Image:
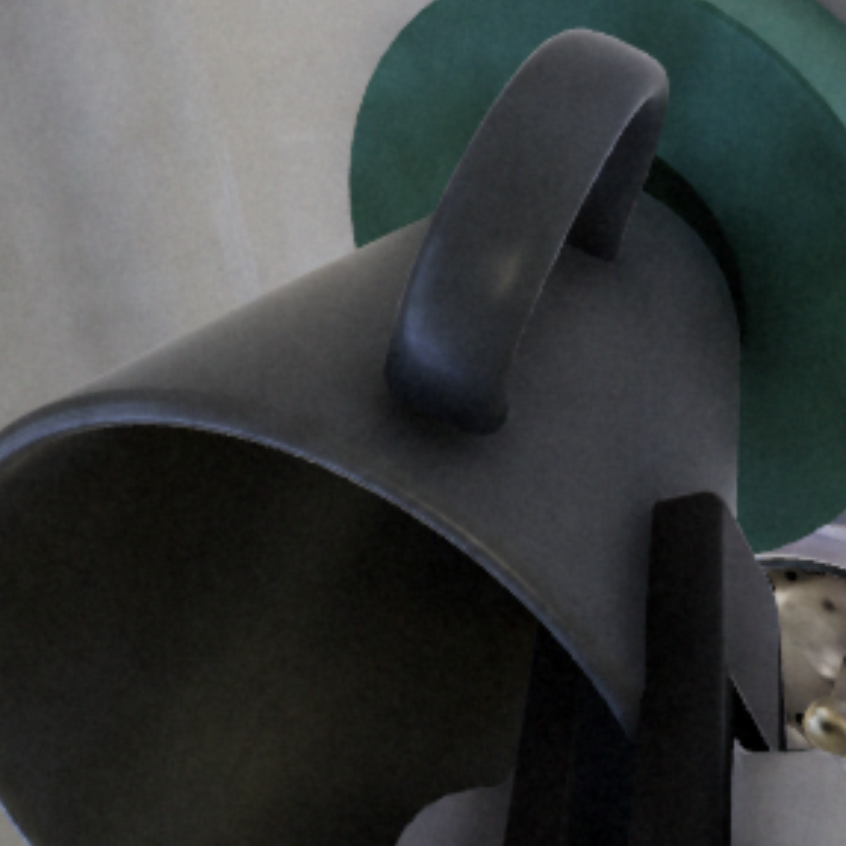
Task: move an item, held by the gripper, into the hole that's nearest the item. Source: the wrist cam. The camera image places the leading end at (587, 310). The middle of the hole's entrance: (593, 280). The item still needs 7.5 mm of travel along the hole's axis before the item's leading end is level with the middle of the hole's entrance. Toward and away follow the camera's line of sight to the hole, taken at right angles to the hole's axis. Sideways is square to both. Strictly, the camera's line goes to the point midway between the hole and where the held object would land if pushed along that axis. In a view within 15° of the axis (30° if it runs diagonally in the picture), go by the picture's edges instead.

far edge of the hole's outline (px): (507, 356)
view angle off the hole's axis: 41.2 degrees
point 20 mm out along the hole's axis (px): (536, 329)
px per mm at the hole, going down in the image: 5.2
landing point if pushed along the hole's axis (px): (607, 293)
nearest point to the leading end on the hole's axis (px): (573, 297)
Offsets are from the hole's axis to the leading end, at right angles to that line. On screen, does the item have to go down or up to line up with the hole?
Up
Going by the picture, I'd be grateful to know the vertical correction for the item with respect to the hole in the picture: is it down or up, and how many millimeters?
Up, 3.6 mm
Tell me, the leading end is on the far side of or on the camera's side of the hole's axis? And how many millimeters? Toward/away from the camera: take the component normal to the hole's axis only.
0.6 mm to the camera's side
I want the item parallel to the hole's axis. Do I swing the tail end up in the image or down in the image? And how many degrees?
8.3 degrees up
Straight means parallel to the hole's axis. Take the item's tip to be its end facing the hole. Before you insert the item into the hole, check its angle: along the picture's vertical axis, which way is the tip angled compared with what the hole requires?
Up
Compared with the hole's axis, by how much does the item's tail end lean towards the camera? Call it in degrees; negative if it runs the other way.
7.4
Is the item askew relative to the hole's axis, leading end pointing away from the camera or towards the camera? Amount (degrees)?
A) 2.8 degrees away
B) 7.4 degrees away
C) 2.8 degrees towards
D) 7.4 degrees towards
B
